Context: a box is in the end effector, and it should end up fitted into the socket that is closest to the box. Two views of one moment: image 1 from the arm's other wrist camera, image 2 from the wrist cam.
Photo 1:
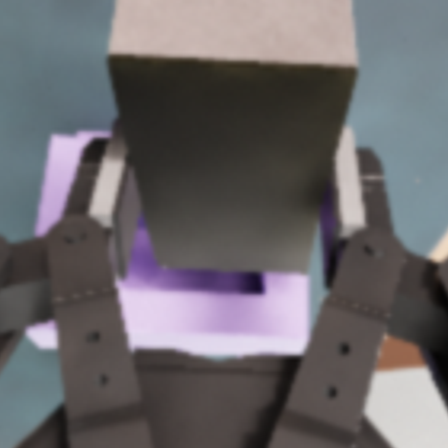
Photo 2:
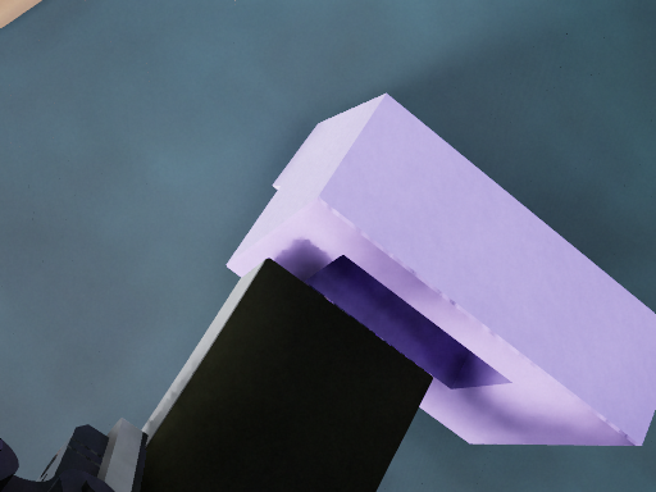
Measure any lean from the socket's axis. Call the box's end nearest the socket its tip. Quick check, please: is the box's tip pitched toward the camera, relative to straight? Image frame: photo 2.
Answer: Yes
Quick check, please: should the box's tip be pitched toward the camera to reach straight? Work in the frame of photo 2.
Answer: No
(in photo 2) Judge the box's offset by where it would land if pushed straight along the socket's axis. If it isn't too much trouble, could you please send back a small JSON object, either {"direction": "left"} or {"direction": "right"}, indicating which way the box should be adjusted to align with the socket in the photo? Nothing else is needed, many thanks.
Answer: {"direction": "right"}
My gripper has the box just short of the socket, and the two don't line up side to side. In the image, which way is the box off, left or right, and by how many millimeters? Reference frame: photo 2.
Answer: Left, 14.9 mm
